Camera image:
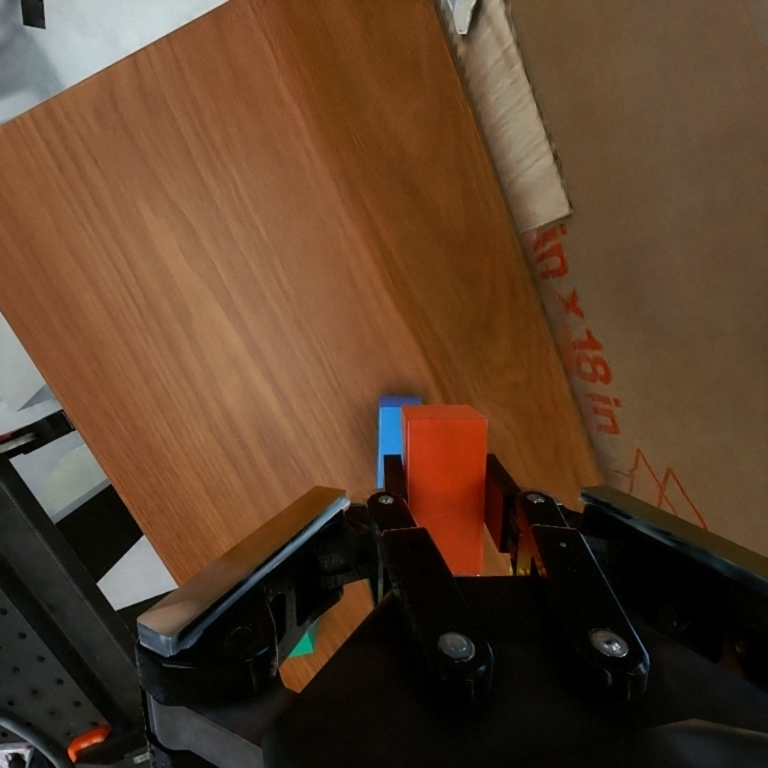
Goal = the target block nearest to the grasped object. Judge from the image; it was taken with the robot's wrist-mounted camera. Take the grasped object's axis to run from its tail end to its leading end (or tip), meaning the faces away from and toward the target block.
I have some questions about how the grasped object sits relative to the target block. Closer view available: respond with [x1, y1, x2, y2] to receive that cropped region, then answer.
[260, 310, 600, 650]
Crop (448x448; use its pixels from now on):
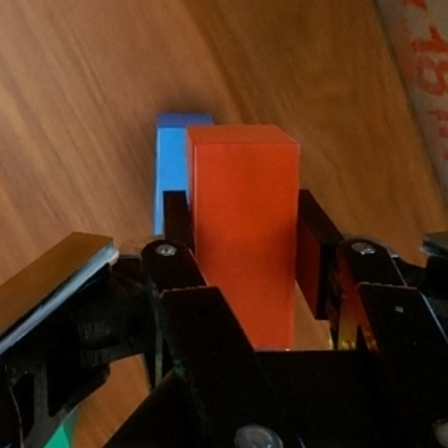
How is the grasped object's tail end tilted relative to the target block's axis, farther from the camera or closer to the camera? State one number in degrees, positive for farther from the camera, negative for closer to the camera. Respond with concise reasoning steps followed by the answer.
Leading end at [229, 213]
20 mm back along its center line: [238, 236]
If it were straight, that would be at [238, 243]
The difference has a component of 6.1 px closer to the camera
At about 3.12 px/mm, that's 6.1 / 3.12 = 2.0 mm
Its tail end leans asin(2.0 / 20) = 6° that way, so its leading end points farther from the camera
Answer: -6
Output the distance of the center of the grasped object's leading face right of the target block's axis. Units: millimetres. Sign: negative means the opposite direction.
15.5
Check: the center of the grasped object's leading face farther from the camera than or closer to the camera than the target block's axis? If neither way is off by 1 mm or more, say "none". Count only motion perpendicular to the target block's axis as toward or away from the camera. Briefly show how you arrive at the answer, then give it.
Leading end at [229, 213], target block at [184, 185]
Gap along the axis ≈ 86.1 mm
Pushed straight on, it lands at [207, 137]
Its miss has a component of 43.4 px closer to the camera
Scale that way ≈ 1.92 px/mm
Offset = 43.4 / 1.92 = 22.6 mm
Answer: closer
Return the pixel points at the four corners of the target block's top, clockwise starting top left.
[156, 126], [216, 128], [210, 242], [153, 240]
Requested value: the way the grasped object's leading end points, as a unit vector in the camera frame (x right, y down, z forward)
[-0.01, -0.12, 0.99]
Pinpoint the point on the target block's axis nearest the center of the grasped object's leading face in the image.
[195, 282]
